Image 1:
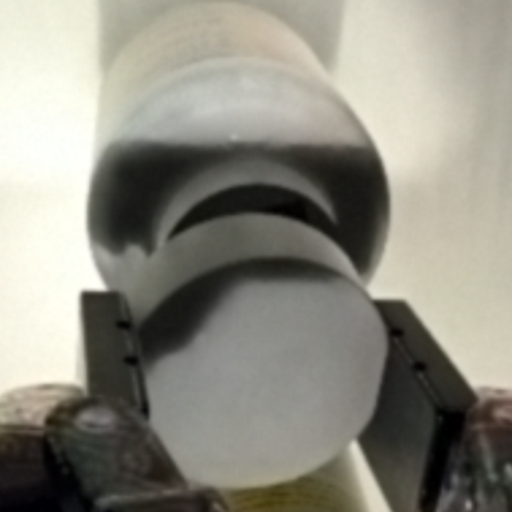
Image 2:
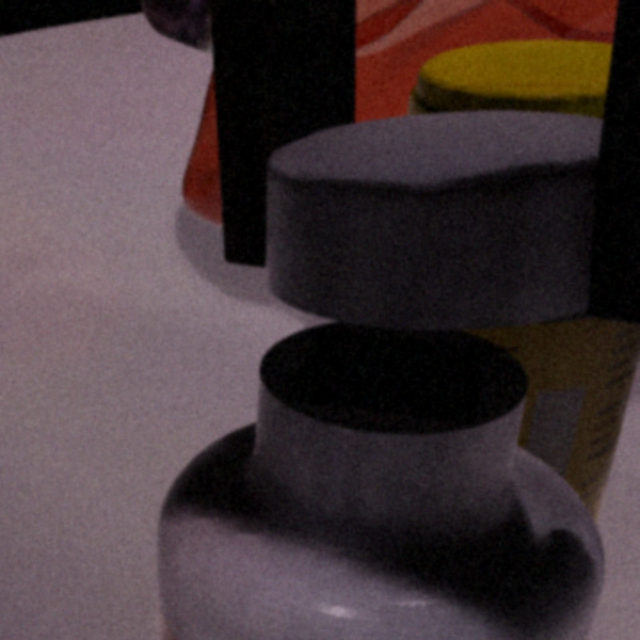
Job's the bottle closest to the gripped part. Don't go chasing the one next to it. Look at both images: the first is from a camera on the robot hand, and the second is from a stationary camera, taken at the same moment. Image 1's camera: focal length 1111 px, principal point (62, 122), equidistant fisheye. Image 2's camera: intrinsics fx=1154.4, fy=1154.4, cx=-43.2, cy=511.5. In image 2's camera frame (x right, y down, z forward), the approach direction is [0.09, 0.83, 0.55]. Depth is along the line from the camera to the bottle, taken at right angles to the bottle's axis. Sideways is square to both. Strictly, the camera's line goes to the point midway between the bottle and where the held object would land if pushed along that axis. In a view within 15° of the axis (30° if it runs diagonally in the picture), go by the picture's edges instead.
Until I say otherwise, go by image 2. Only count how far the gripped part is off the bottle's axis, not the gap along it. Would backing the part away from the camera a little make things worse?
Yes

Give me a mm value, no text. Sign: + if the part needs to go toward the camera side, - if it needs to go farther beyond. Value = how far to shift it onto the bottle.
3.0

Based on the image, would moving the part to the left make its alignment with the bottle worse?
No

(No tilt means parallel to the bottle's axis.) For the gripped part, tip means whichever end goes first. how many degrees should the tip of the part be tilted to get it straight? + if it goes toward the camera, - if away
-4°

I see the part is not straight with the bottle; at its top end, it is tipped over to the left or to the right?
It is tipped to the left.

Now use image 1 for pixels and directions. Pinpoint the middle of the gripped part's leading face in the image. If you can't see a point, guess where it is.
(241, 330)

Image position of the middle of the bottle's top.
(253, 273)

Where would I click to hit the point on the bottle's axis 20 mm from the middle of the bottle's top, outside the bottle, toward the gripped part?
(267, 330)

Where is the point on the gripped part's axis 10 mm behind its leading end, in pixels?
(253, 365)

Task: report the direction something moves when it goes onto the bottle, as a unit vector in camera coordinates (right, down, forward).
[0.06, -0.28, 0.96]

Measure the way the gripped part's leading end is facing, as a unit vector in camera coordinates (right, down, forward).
[-0.03, -0.33, 0.94]

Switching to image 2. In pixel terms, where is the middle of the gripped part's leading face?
(439, 272)

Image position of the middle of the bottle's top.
(389, 371)

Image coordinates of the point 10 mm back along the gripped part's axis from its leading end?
(445, 186)

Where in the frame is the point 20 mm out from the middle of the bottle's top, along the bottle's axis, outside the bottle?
(409, 212)

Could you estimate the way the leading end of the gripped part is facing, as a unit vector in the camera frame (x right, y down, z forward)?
[0.12, 0.88, 0.46]

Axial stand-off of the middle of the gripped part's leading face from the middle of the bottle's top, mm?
11.9 mm

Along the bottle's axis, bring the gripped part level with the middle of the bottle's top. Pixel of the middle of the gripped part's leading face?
(425, 363)

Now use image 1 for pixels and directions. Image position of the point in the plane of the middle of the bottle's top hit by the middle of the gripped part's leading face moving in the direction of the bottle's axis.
(235, 297)

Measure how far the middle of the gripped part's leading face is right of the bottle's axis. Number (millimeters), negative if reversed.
-3.7

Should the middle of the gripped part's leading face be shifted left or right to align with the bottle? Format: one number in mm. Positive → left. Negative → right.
-3.7
